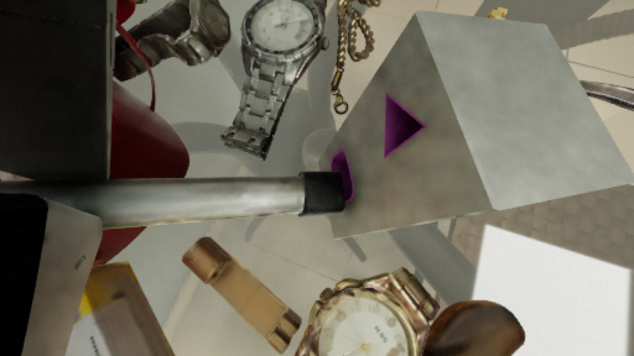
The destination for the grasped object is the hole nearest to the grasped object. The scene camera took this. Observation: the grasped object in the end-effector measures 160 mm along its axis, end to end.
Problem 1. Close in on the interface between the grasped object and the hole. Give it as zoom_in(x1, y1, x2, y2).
zoom_in(140, 60, 360, 280)
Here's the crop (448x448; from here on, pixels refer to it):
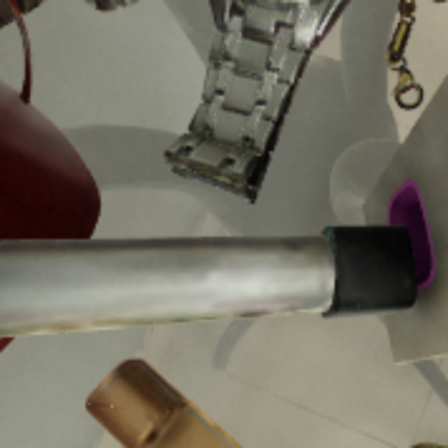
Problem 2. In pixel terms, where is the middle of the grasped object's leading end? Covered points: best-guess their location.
(402, 269)
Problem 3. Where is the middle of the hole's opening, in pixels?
(408, 238)
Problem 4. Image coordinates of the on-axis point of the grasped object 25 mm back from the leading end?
(258, 276)
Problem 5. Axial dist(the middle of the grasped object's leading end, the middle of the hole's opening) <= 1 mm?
yes
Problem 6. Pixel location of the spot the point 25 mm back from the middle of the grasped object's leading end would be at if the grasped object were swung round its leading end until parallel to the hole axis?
(258, 289)
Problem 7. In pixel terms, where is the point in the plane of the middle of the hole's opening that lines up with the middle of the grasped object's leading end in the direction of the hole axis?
(404, 269)
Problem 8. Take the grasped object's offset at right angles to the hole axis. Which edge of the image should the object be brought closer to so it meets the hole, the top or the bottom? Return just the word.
top
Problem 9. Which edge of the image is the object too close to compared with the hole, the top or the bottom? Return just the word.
bottom
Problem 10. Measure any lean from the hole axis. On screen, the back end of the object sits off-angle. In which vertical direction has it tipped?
Up
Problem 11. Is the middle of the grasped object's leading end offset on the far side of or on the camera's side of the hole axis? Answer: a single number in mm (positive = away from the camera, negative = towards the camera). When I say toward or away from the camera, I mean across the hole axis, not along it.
+3.9
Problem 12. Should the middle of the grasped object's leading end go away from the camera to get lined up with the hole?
no
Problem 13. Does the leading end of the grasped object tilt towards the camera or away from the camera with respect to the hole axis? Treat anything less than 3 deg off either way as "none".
away
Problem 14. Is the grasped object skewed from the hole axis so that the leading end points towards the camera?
no
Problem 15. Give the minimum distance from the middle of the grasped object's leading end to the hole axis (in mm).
6.5
